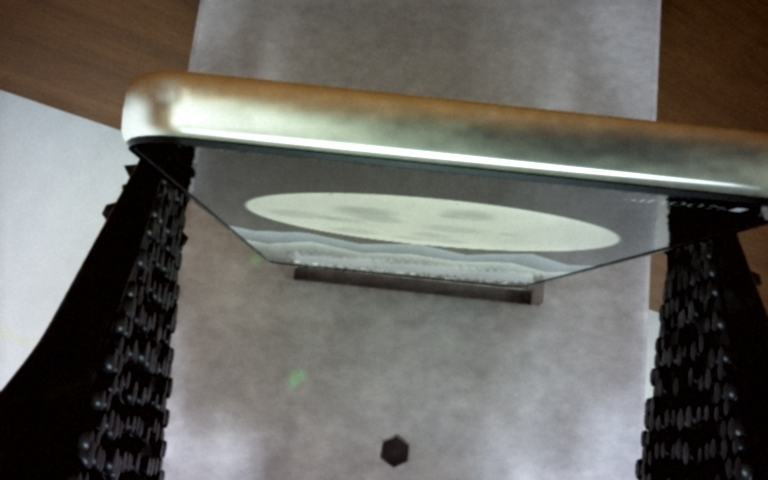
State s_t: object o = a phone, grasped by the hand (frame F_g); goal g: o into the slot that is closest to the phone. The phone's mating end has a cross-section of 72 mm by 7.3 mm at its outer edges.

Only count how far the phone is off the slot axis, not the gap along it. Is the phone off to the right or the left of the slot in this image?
The left

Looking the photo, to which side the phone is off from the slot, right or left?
Left

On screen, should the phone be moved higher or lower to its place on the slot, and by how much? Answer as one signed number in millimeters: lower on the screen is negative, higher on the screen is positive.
-3.1 mm

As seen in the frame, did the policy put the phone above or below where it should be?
Above

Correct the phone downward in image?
Yes

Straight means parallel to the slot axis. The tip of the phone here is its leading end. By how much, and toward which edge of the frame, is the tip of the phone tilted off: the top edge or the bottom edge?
8° toward the top edge

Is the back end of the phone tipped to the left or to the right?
right
